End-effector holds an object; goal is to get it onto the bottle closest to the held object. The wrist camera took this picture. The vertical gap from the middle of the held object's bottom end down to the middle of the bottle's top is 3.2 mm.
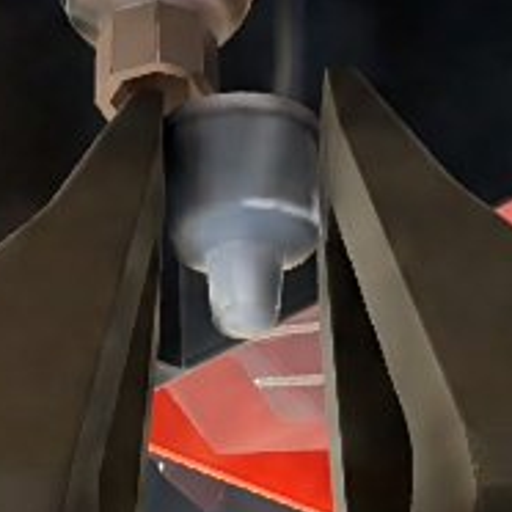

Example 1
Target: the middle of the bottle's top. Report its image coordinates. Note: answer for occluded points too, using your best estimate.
(157, 101)
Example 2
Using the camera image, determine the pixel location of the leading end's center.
(238, 132)
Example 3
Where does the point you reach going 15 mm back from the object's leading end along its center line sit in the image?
(242, 264)
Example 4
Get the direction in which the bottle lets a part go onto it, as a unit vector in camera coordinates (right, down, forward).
[-0.02, -0.80, 0.60]
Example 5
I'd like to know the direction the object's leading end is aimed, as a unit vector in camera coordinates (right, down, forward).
[-0.01, -0.86, 0.50]
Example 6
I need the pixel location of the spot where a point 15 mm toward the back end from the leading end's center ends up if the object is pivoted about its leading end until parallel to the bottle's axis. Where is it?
(244, 254)
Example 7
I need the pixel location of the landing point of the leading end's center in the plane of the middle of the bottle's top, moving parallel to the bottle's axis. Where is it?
(237, 107)
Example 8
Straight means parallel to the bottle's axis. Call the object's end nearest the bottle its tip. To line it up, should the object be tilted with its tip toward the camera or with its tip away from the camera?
Tilt it 7° with its tip away from the camera.
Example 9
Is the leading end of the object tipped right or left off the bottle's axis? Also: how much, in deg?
1° right
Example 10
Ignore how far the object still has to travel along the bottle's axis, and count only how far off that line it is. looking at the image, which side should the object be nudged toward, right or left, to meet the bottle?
left
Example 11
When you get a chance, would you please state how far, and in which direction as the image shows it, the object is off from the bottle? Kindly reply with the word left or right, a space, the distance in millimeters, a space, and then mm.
right 8.2 mm
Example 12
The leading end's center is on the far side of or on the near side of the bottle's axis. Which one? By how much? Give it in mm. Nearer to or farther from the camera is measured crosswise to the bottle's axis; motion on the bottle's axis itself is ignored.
1.4 mm to the far side
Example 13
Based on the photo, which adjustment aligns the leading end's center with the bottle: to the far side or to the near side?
near side
